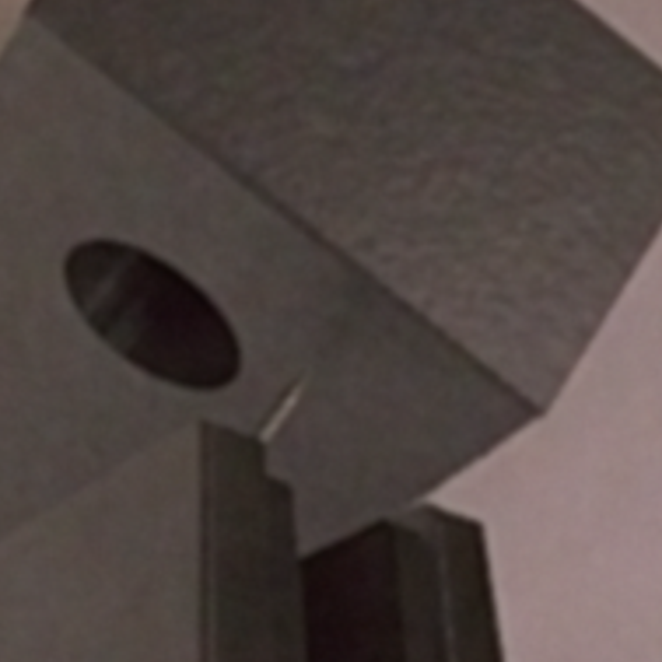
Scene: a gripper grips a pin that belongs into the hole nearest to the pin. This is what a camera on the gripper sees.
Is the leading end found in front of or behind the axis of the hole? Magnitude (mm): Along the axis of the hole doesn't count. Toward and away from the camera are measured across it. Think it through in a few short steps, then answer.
Leading end at [310, 368], hole at [151, 316]
Gap along the axis ≈ 0.4 mm
Pushed straight in, it lands at [314, 363]
Its miss has a component of 58.6 px toward the viewer
Scale that way ≈ 8.63 px/mm
Offset = 58.6 / 8.63 = 6.8 mm
So: 6.8 mm in front
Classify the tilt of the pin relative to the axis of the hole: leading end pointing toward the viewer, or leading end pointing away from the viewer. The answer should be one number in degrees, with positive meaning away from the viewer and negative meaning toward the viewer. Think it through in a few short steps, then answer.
If it were straight, the pin would be seen about 59° from end-on
It's seen about 63° from end-on
Its back end leans 63 - 59 = 4° away from the viewer, so its leading end points toward the viewer
So: -4
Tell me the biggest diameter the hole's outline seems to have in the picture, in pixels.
212
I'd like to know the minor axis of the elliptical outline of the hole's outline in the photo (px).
106
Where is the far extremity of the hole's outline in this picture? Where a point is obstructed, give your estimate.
[123, 359]
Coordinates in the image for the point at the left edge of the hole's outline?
[66, 254]
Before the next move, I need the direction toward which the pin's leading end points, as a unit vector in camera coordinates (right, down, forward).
[0.55, -0.70, 0.45]
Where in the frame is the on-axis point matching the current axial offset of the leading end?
[147, 321]
